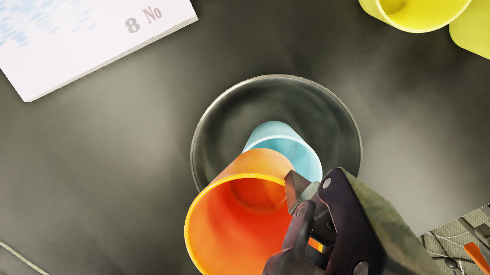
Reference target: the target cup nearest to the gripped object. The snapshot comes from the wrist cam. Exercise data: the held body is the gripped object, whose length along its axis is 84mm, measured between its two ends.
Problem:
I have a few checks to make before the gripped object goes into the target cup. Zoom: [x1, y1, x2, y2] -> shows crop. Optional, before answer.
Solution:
[200, 65, 410, 275]
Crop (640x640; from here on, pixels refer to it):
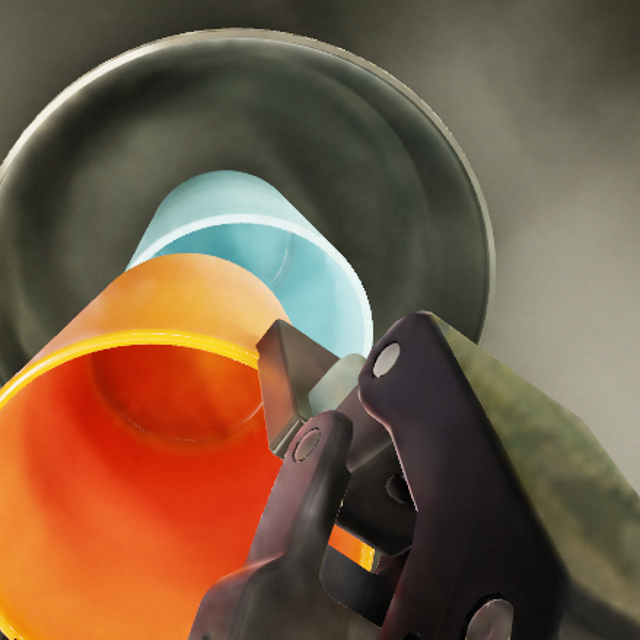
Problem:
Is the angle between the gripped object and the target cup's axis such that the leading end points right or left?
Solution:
Right
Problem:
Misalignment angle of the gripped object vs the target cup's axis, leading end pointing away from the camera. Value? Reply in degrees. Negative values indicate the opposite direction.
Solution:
4
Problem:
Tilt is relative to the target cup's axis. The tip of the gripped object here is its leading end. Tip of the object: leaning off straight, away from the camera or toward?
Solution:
Away
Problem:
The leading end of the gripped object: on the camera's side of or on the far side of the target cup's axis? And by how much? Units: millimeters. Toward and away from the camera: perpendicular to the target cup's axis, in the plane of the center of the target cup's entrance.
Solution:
Camera's side, 13 mm
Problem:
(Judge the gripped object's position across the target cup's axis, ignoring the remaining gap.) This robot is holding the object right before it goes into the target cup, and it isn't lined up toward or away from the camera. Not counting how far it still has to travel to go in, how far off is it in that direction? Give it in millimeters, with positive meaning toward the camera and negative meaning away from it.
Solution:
+13 mm
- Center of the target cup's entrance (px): (238, 340)
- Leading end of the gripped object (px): (188, 350)
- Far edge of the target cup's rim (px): (248, 448)
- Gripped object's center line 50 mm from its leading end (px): (173, 442)
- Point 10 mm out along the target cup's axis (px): (240, 355)
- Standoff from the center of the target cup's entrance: 30 mm
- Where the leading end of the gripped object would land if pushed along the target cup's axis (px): (186, 303)
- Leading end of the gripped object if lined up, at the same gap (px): (246, 391)
